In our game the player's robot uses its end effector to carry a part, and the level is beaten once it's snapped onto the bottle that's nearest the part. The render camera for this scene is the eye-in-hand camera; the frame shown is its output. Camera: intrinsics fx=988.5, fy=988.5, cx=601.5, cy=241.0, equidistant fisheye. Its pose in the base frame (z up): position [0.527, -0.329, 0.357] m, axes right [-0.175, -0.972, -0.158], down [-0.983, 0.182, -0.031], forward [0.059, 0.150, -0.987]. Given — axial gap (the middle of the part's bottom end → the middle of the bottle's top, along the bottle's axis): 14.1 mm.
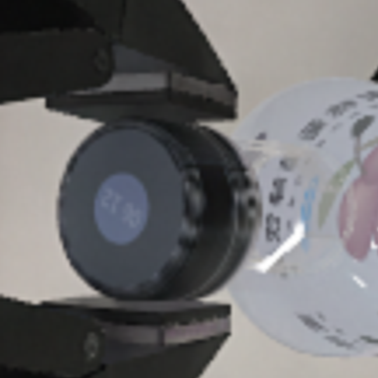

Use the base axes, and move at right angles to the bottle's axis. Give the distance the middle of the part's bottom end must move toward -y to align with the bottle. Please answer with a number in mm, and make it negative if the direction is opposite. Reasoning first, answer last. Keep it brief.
Move toward the bottom of the picture ≈ -2.9 mm, along [-0.96, 0.29, 0.00]
Move away from the viewer ≈ -4.4 mm, along [0.29, 0.96, 0.00]
y: -2.9 × 0.29 + -4.4 × 0.96 = -5.1 mm
Answer: 5.1
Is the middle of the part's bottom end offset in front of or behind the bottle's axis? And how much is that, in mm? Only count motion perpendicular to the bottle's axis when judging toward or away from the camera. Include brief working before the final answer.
Leading end at (187, 212), bottle at (248, 203)
Gap along the axis ≈ 14.1 mm
Pushed straight on, it lands at (227, 216)
Its miss has a component of 19.3 px away from the viewer
Scale that way ≈ 4.42 px/mm
Offset = 19.3 / 4.42 = 4.4 mm
Answer: 4.4 mm behind
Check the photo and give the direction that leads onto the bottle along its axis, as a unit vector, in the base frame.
[0.00, 0.00, -1.00]
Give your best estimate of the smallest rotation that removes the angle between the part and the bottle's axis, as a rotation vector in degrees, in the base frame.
[1, 1, 0]
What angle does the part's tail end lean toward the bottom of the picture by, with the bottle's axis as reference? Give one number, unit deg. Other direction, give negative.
1
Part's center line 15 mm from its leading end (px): (139, 208)
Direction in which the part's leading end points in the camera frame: [0.16, 0.01, 0.99]
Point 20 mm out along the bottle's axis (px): (192, 195)
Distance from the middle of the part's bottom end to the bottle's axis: 5.3 mm
